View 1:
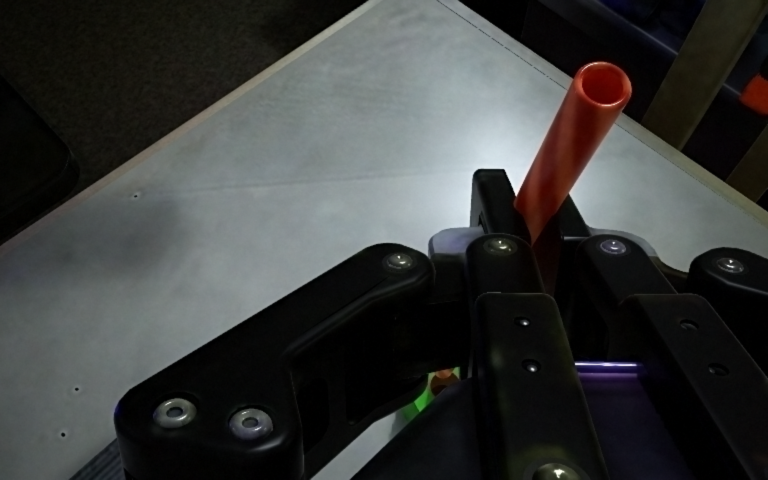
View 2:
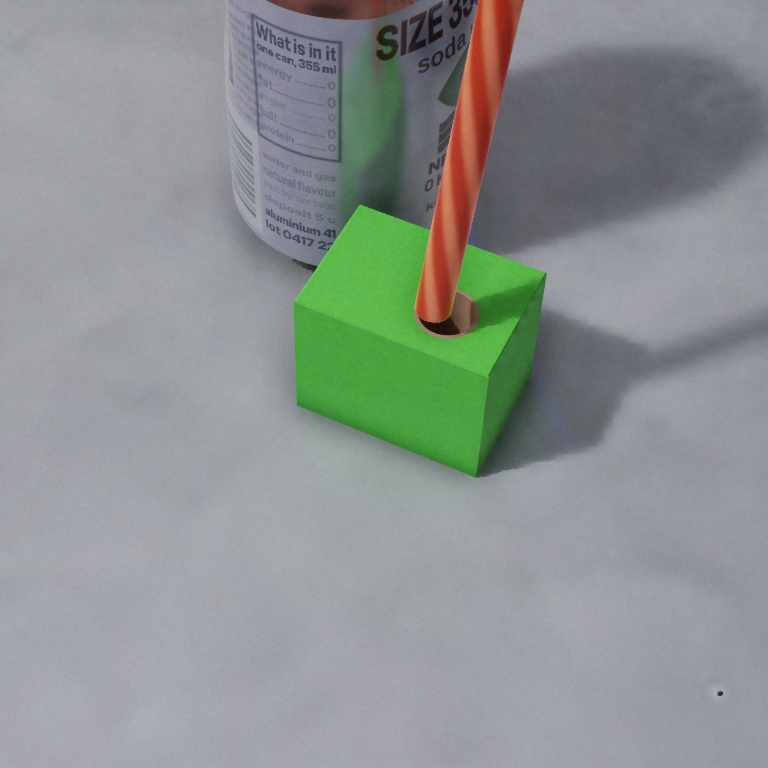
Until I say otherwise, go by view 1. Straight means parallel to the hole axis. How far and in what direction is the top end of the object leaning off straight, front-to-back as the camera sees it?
9° toward the camera
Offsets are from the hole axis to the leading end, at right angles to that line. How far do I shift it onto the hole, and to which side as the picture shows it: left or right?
2.8 mm to the right
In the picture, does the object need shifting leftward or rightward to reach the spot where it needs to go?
It needs shifting rightward.
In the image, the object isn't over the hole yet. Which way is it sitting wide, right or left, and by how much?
Left, 2.8 mm
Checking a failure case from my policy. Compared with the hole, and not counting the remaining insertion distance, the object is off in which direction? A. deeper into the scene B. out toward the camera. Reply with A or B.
A
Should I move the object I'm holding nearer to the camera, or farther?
I should move it nearer.
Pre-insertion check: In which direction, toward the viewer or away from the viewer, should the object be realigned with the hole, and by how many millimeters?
Toward the viewer, 5.3 mm
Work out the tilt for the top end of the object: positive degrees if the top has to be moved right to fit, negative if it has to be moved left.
-4°
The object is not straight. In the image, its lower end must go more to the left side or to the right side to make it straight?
right
